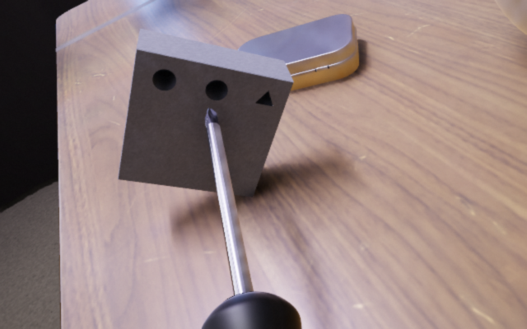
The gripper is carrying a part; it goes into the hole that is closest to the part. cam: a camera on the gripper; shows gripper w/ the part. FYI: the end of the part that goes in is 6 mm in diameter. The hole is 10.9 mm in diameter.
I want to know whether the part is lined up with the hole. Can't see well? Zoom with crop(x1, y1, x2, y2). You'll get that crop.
crop(150, 70, 250, 170)
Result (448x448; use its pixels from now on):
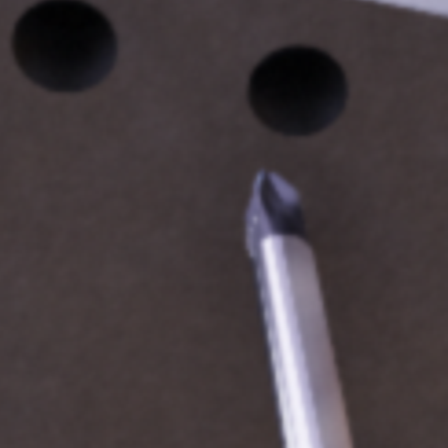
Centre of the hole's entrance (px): [297, 91]
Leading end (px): [266, 177]
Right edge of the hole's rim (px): [348, 86]
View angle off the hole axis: 27 degrees
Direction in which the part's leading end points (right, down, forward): [-0.19, -0.66, 0.73]
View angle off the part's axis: 35 degrees
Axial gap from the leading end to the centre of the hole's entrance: 18.2 mm
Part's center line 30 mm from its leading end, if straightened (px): [284, 340]
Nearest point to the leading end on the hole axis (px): [309, 173]
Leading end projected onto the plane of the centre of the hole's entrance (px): [257, 95]
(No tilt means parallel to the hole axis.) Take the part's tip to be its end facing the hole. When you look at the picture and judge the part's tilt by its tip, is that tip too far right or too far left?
The tip is too far left.
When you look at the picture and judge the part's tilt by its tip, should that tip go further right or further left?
The tip should go further right.
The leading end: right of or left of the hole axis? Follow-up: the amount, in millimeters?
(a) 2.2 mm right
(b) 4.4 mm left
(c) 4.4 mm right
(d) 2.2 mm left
b
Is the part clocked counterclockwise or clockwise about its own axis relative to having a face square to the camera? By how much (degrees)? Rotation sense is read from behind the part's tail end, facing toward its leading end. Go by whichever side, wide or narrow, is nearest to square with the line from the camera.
Clockwise, 21 degrees
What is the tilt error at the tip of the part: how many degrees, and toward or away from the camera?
6° toward the camera
